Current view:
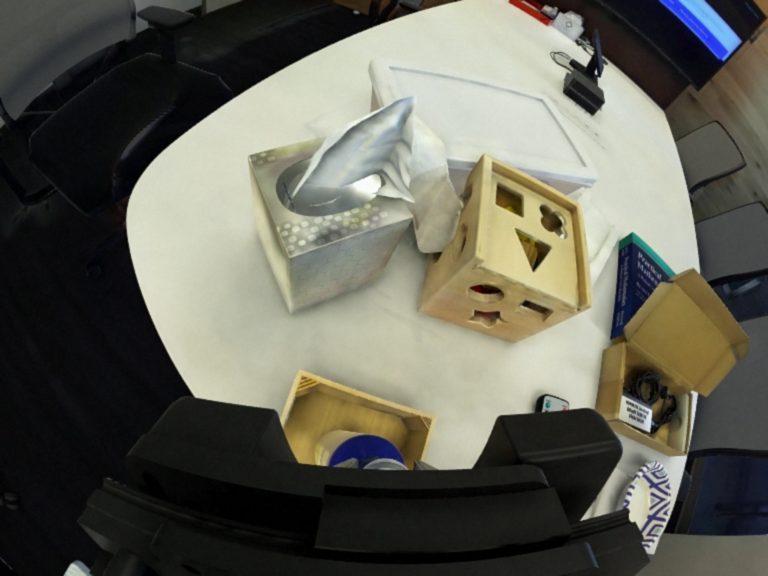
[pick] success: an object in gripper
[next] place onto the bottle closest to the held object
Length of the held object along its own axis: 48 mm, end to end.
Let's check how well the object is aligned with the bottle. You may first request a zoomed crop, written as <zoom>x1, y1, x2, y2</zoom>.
<zoom>320, 420, 420, 520</zoom>
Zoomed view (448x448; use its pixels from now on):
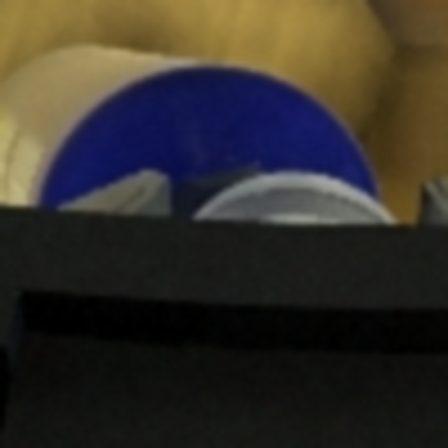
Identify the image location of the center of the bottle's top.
(255, 264)
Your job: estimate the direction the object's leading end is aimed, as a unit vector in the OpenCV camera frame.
[0.00, 0.40, 0.92]
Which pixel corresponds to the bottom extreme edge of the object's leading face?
(293, 409)
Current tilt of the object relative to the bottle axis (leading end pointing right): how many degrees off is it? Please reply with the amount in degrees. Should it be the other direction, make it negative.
14.9
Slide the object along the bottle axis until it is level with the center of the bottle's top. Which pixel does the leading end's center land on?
(256, 269)
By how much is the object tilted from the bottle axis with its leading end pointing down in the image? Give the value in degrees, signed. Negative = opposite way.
0.0
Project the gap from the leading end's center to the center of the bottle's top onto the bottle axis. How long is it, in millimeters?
17.6 mm
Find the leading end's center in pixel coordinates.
(293, 292)
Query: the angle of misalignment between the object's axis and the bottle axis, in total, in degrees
14.9
